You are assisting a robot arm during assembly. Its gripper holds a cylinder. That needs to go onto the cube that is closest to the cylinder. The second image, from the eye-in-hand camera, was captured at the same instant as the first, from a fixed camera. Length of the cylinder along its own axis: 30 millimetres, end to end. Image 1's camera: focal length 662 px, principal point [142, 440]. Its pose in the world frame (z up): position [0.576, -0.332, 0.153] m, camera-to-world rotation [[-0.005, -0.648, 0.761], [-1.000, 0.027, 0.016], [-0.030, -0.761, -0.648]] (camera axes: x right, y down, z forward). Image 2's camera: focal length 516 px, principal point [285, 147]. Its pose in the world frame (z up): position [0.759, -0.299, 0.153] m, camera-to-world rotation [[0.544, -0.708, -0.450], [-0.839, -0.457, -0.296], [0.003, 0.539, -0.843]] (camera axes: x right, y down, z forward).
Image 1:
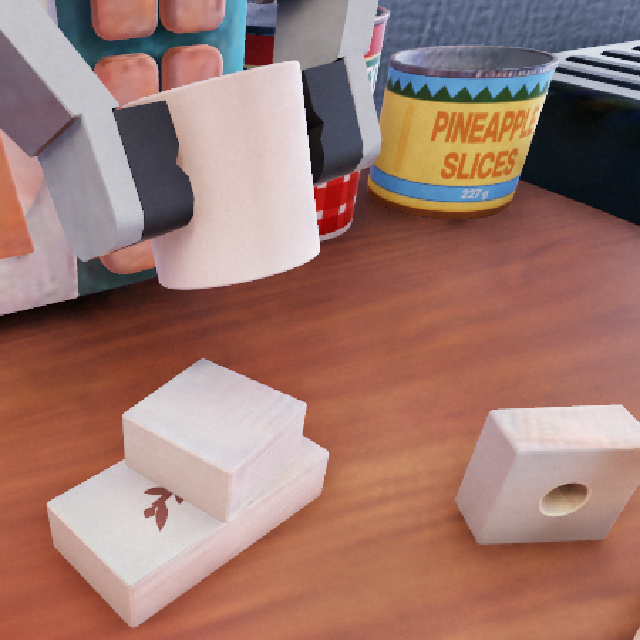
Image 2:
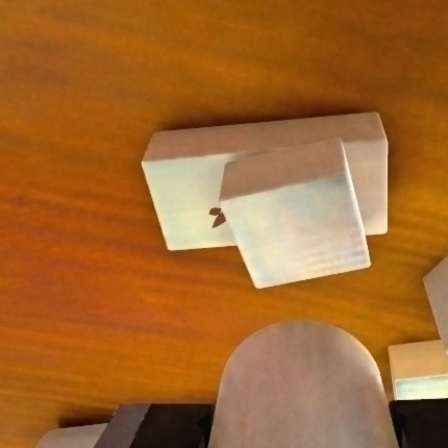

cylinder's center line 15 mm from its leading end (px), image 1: [223, 179]
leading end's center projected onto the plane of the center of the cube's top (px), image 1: [227, 419]

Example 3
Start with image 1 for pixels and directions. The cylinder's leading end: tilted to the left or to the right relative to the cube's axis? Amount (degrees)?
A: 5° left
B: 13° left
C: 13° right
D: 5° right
C

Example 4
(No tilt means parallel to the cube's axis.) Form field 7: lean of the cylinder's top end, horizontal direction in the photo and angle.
Left, 13°
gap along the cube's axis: 36 mm
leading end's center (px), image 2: [301, 390]
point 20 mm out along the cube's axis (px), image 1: [218, 329]
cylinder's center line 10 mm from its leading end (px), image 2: [302, 433]
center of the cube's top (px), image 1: [214, 408]

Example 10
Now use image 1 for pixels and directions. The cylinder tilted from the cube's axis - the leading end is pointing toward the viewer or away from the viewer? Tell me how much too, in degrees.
14° toward
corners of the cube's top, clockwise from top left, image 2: [216, 200], [347, 171], [372, 268], [255, 290]
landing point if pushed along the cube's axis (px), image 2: [296, 251]
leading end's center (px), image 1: [237, 266]
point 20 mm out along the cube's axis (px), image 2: [300, 304]

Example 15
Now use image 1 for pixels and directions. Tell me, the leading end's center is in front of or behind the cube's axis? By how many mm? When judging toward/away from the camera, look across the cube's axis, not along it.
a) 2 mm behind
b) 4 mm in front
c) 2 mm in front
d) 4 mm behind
b

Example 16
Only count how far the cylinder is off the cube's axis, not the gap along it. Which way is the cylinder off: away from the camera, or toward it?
toward
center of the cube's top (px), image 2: [297, 236]

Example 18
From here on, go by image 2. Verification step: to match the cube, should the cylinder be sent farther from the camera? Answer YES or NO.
NO

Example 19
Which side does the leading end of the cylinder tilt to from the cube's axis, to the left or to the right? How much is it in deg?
0°
